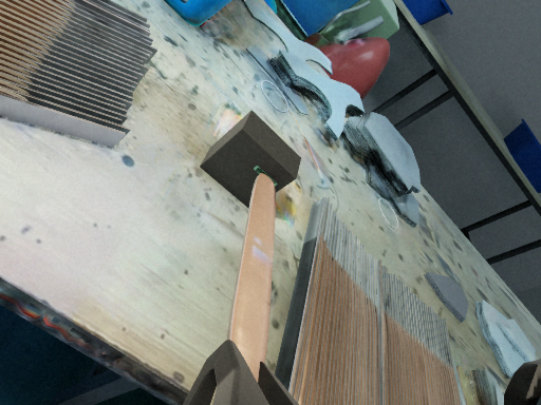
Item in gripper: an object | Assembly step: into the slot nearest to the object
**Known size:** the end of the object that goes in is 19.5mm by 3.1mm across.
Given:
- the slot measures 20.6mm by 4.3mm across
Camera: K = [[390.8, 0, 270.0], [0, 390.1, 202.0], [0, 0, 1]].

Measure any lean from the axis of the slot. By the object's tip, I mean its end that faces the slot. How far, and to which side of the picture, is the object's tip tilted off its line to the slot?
5° to the left
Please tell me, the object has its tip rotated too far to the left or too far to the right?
Too far to the left.
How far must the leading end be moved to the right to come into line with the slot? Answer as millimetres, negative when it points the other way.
-1.1
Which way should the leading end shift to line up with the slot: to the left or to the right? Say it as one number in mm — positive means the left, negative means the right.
1.1
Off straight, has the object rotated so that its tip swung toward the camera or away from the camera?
Away from the camera
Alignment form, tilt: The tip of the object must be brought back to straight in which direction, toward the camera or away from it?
The tip must be brought back 14° toward the camera.
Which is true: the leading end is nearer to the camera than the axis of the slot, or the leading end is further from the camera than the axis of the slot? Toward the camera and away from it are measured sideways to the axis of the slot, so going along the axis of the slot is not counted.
nearer
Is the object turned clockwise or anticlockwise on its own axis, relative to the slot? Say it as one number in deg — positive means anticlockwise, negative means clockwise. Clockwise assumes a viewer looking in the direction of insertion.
4
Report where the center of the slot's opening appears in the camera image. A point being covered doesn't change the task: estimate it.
[265, 176]
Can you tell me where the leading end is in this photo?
[266, 177]
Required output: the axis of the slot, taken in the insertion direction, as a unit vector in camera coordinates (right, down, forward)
[0.19, -0.63, 0.75]
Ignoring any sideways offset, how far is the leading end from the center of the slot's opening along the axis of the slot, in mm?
6.6 mm
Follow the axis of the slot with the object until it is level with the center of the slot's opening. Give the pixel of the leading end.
[268, 173]
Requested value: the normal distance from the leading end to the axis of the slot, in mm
4.3 mm
